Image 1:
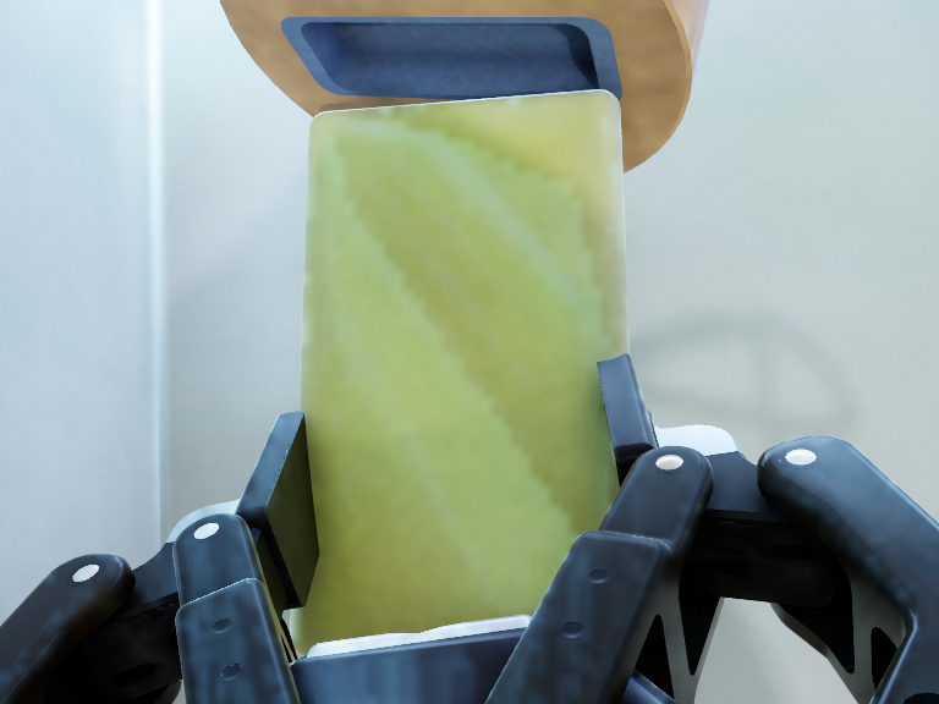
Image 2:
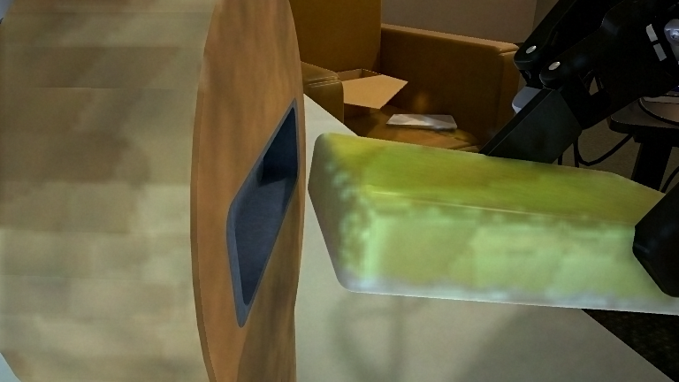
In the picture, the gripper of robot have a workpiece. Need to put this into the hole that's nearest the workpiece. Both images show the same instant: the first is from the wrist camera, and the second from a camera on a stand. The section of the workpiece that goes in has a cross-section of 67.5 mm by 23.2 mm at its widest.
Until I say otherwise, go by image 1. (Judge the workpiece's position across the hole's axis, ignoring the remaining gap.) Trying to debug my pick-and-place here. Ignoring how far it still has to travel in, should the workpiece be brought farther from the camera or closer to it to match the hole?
Closer
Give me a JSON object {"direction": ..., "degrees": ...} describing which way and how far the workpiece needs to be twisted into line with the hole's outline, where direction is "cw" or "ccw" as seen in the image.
{"direction": "ccw", "degrees": 9}
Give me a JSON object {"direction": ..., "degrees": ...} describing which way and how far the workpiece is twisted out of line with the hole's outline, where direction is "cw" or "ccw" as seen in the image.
{"direction": "cw", "degrees": 9}
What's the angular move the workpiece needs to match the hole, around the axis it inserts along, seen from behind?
9 degrees counterclockwise
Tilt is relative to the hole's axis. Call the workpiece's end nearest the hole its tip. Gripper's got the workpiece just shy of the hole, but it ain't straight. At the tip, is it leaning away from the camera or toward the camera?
Toward
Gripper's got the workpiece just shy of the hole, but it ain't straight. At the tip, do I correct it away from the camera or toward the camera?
Away
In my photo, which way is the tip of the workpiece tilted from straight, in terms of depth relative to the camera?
Toward the camera
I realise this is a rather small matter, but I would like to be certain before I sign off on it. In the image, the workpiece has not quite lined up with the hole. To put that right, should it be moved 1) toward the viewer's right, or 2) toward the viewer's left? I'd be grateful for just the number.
2
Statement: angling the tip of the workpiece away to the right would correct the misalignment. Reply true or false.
true
